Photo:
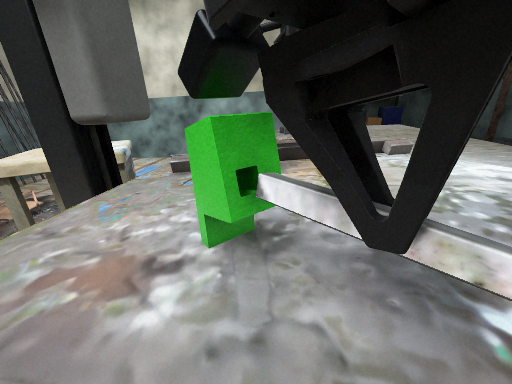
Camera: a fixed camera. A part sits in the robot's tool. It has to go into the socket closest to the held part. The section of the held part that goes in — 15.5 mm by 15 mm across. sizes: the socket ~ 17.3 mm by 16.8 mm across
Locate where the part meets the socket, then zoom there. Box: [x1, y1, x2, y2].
[200, 120, 340, 260]
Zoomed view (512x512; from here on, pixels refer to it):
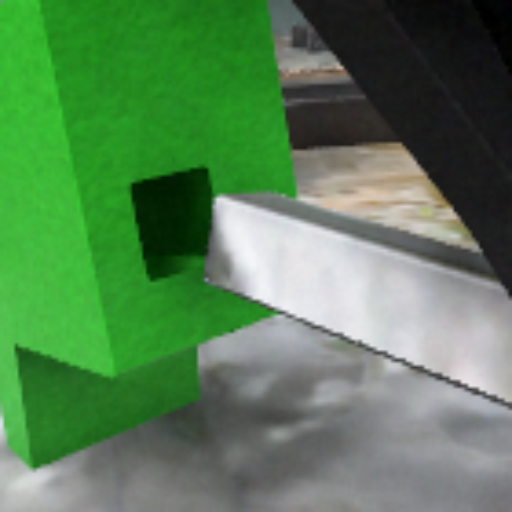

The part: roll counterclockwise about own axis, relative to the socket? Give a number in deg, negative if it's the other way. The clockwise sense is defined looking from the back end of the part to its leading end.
-11

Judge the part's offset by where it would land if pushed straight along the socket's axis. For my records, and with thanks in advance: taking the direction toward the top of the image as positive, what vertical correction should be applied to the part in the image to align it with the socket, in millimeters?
+2 mm

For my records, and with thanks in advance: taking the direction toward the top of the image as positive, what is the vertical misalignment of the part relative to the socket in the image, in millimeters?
-2 mm

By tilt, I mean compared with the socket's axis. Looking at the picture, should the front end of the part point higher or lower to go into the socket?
lower

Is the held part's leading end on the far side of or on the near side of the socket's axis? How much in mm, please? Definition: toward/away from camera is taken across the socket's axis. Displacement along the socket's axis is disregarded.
6 mm to the far side

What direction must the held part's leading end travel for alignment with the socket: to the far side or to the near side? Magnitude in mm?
6 mm to the near side

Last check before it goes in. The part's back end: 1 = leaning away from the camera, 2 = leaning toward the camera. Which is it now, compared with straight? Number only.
1
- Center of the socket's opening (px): (178, 222)
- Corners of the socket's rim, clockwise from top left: (128, 183), (208, 164), (224, 258), (147, 283)
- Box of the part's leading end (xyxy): [199, 189, 269, 282]
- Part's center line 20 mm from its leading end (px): (330, 269)
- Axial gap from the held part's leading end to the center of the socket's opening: 8 mm
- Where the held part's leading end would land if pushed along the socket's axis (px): (206, 233)
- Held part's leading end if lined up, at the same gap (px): (206, 223)
